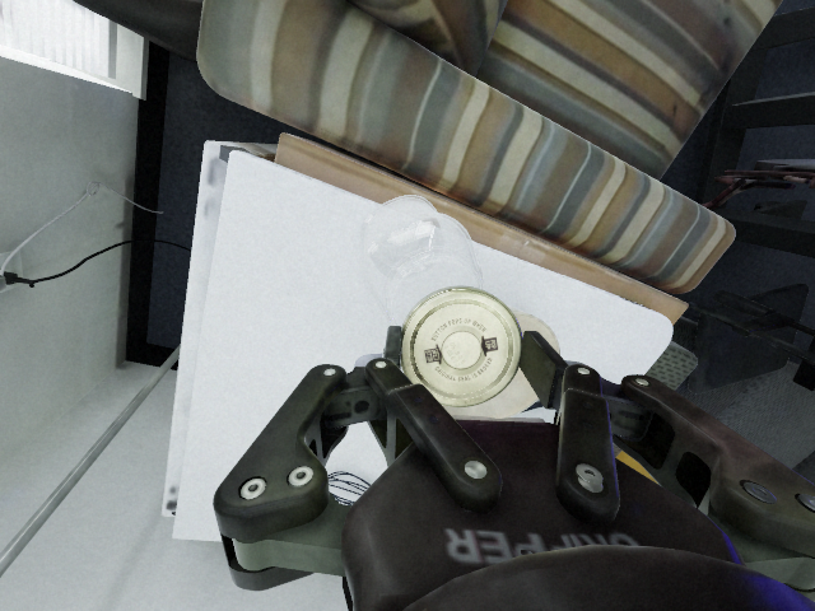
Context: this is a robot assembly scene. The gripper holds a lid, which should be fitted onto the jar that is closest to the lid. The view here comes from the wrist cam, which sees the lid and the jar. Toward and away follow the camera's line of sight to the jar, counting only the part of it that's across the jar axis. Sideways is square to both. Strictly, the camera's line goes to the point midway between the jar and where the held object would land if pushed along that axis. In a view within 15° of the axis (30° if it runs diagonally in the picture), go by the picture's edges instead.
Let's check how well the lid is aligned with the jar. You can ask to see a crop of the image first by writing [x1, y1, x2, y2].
[340, 220, 580, 460]
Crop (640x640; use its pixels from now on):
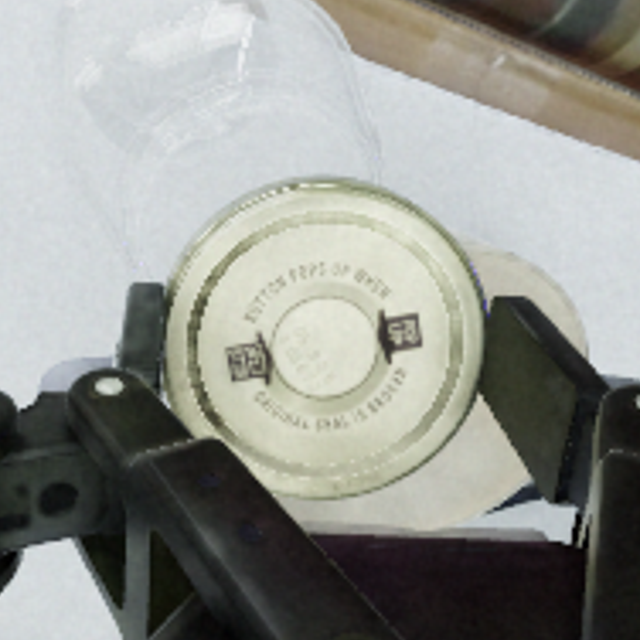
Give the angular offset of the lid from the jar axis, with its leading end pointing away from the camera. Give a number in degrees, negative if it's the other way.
17
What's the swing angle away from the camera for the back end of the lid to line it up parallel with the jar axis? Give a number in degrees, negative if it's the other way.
17
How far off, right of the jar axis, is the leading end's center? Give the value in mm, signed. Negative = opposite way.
0
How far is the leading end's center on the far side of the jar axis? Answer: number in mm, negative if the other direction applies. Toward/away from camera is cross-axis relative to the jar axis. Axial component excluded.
19
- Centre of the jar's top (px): [261, 230]
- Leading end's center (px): [316, 333]
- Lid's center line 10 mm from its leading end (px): [325, 348]
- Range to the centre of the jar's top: 17.9 cm
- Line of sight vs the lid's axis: 20 degrees
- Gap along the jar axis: 15 mm
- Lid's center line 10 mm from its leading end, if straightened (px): [330, 361]
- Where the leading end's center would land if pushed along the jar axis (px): [297, 295]
